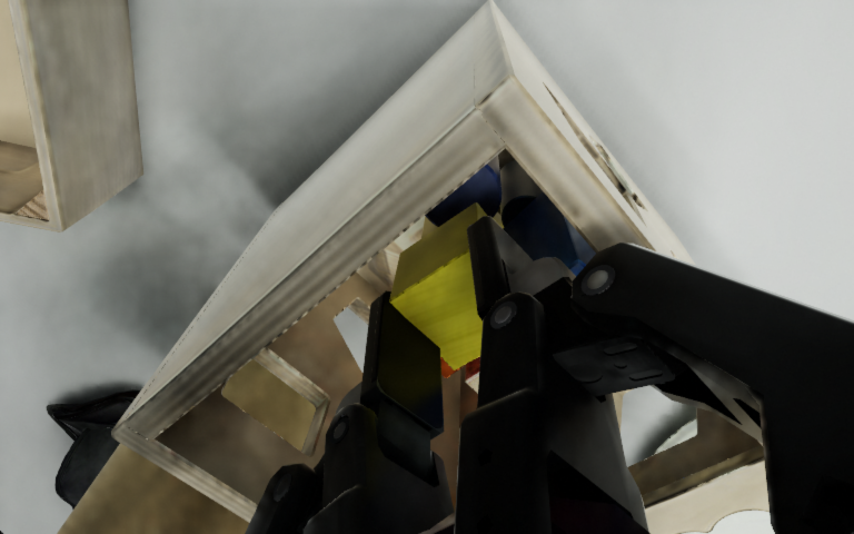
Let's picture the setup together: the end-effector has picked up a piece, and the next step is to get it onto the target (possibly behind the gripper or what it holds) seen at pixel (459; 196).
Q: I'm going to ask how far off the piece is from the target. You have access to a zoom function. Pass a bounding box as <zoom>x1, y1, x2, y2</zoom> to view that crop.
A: <zoom>310, 120, 570, 380</zoom>
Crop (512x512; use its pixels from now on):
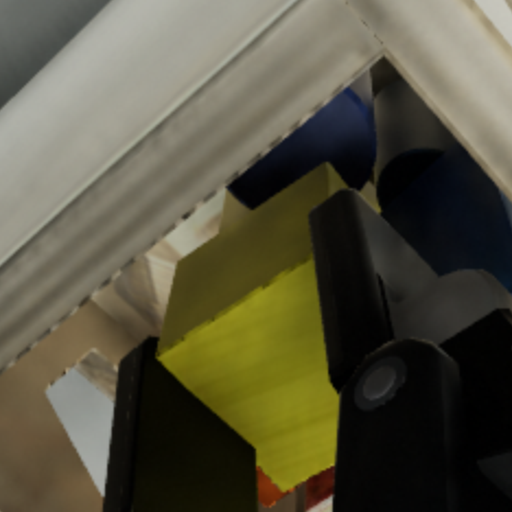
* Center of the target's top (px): (293, 150)
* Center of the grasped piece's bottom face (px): (305, 279)
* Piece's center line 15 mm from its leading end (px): (304, 329)
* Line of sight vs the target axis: 24°
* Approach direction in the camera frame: [0.08, -0.52, 0.85]
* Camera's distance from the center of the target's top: 18.6 cm
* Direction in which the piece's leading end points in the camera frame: [0.06, -0.49, 0.87]
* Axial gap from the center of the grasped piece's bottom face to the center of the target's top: 26.7 mm
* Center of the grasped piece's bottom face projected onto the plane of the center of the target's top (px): (307, 203)
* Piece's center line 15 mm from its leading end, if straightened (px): (303, 331)

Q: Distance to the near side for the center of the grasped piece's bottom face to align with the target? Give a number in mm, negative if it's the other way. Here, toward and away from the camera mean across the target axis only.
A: 10.1

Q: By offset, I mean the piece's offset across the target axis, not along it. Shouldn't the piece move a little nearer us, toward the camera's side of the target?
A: Yes

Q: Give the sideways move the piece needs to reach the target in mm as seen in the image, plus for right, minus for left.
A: -2.8 mm

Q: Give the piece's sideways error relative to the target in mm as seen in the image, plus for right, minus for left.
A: +2.8 mm

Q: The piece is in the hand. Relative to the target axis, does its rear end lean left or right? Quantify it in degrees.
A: 1° right

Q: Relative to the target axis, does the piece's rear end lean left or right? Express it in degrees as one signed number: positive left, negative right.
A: -1
